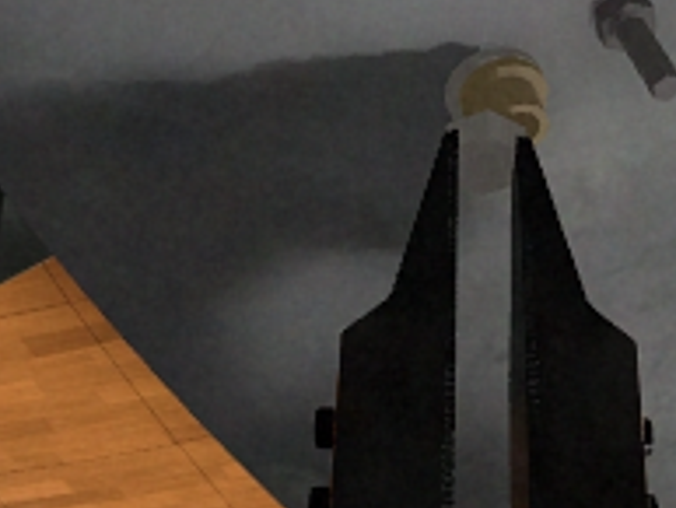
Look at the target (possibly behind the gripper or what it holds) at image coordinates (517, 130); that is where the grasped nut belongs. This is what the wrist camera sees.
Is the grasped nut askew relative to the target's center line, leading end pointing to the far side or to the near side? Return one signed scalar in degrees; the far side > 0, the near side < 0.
-1
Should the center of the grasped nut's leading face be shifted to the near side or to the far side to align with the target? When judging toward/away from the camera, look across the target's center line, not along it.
Far side
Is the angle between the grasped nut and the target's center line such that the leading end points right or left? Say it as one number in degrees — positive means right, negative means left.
15
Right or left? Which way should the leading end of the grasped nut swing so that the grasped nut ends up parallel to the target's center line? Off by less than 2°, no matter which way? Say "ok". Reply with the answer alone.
Left
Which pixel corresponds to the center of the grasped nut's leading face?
[484, 140]
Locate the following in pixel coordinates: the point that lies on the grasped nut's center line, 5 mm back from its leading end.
[485, 166]
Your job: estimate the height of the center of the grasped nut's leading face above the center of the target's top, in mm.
2.9 mm
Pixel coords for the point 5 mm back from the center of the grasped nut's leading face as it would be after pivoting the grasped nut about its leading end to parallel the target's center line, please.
[493, 163]
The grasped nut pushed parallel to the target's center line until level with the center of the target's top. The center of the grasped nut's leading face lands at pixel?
[480, 127]
